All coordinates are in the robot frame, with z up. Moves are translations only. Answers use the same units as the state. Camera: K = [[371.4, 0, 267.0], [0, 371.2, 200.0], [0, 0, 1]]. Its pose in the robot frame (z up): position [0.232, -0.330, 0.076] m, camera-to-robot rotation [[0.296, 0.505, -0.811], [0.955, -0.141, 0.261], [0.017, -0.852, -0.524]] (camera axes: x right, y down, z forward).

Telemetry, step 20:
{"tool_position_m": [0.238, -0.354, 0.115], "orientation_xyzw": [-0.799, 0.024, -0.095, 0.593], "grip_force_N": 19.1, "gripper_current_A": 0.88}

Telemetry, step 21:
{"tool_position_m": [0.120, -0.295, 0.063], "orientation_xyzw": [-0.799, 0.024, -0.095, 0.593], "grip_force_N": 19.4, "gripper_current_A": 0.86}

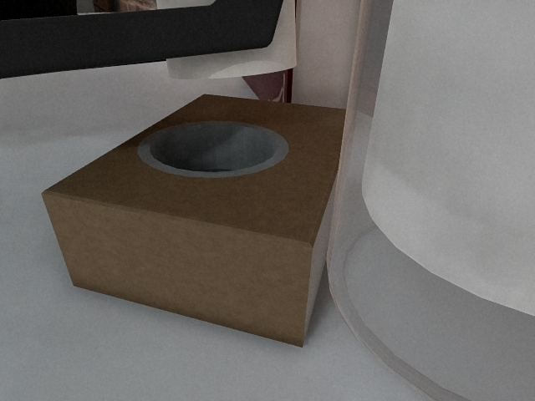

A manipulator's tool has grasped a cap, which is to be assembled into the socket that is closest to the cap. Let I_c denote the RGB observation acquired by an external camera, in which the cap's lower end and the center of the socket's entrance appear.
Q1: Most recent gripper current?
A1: 0.86 A
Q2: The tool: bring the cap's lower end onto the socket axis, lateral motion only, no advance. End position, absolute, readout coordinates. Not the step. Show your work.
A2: Now at [0.120, -0.295, 0.063]
Move by [0.007, -0.008, 0.000]
x: 0.120 + 0.007 = 0.127
y: -0.295 - 0.008 = -0.303
z: 0.063 + 0.000 = 0.063
Final answer: [0.127, -0.303, 0.063]
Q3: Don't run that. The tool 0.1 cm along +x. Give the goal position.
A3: [0.121, -0.295, 0.063]
